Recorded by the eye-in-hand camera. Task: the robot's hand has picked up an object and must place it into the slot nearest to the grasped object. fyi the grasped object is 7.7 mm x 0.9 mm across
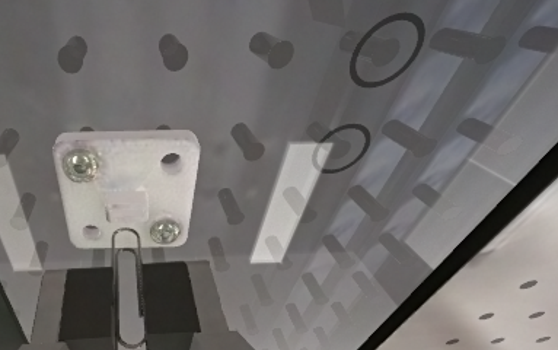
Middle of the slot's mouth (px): x=127, y=213
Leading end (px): x=125, y=228
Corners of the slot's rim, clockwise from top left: x=110, y=210, x=144, y=209, x=144, y=216, x=110, y=217
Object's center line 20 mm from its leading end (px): x=127, y=286
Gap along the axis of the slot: 6 mm
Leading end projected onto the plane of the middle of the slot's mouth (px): x=125, y=215
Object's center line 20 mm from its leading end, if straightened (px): x=126, y=285
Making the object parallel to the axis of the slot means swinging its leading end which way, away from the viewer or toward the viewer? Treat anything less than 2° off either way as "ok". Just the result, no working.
ok
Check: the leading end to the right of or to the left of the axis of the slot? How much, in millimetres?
1 mm left
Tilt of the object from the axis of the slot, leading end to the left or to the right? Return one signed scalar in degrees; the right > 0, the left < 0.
-1
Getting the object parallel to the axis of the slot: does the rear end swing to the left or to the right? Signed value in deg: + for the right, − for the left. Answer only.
-1
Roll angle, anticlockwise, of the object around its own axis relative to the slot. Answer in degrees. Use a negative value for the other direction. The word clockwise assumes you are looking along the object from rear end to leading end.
-4
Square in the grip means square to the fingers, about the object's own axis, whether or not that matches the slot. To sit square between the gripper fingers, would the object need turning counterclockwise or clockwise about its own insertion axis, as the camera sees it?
Counterclockwise
